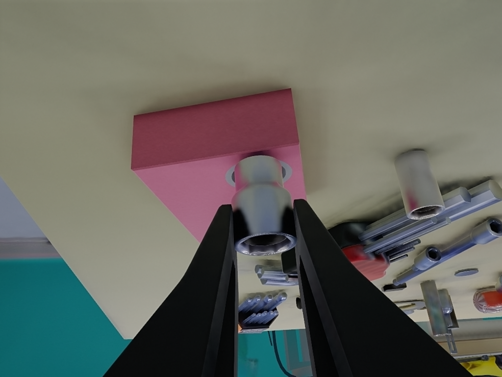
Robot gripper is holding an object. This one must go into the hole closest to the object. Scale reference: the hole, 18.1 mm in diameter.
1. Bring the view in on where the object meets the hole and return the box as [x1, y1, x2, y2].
[130, 100, 310, 280]
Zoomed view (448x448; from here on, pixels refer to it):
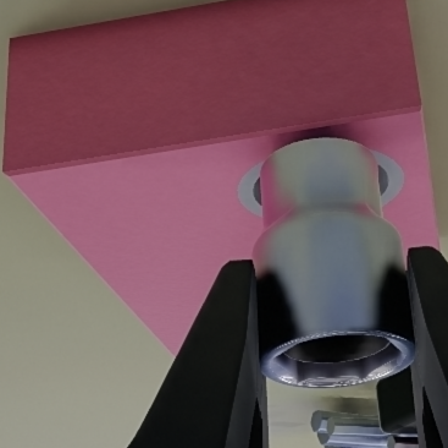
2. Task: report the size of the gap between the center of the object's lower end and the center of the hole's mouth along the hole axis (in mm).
4 mm
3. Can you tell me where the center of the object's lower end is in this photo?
(318, 169)
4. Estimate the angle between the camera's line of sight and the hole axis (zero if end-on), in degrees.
62°
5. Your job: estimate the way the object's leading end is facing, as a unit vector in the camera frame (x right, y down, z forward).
[-0.08, -0.88, 0.47]
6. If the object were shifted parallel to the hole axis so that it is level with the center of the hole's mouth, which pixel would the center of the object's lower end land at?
(315, 143)
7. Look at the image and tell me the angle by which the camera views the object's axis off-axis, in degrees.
59°
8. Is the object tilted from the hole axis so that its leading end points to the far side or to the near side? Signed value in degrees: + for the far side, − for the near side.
2
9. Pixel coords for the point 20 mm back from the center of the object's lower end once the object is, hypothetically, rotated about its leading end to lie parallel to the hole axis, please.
(333, 324)
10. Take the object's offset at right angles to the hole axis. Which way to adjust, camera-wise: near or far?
Far.
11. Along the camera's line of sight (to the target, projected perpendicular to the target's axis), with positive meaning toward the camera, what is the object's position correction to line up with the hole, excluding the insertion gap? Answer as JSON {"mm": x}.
{"mm": -12}
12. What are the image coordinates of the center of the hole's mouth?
(320, 187)
